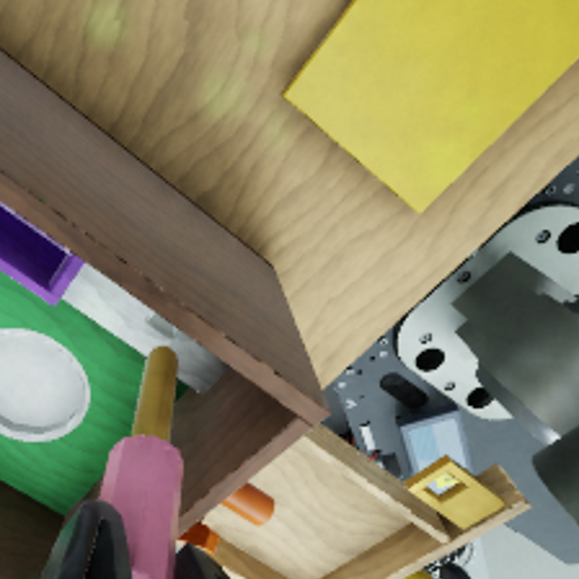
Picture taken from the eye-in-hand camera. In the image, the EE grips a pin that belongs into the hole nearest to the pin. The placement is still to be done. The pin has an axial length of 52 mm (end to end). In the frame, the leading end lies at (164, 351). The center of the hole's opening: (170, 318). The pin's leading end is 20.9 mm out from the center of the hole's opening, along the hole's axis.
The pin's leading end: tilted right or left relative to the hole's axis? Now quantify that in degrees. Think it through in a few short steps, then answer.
Leading end at (164, 351)
30 mm back along its center line: (146, 462)
If it were straight, that would be at (155, 444)
The difference has a component of 7.9 px left
At about 6.44 px/mm, that's 7.9 / 6.44 = 1.2 mm
Its back end leans asin(1.2 / 30) = 2° that way, so its leading end points right
=> Right, 2°

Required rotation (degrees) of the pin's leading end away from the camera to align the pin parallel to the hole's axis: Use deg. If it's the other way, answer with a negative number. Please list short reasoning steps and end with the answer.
If it were straight, the pin would be seen about 28° from end-on
It's seen about 36° from end-on
Its back end leans 36 - 28 = 8° away from the camera, so its leading end points toward the camera
=> 8
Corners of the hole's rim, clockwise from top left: (167, 295), (195, 315), (173, 340), (146, 321)
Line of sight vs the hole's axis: 25°
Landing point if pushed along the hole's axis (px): (167, 308)
